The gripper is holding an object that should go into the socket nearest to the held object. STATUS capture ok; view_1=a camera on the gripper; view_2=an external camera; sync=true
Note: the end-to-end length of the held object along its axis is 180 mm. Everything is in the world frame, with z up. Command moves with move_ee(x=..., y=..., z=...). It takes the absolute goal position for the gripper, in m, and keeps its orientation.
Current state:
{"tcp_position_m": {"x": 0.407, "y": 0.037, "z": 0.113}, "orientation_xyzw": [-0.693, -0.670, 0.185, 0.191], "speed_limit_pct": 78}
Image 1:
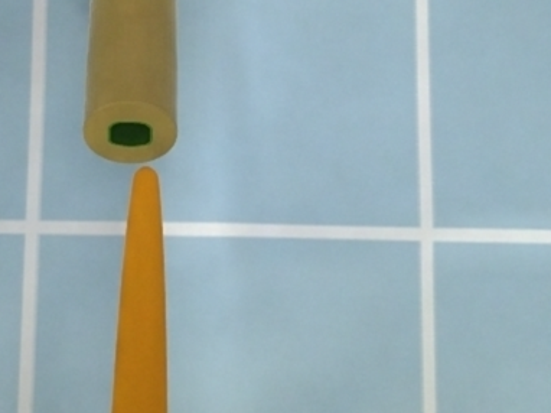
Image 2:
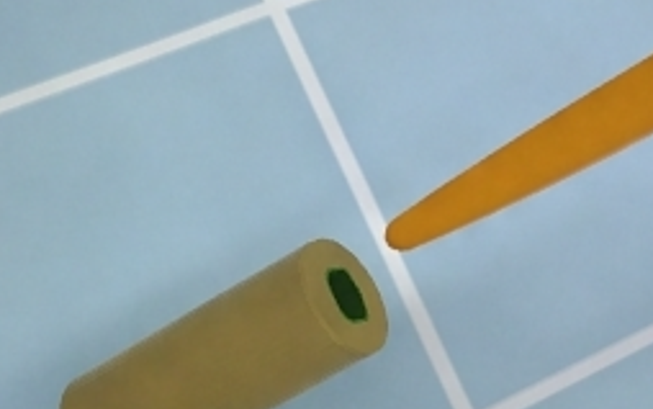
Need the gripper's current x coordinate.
0.407 m
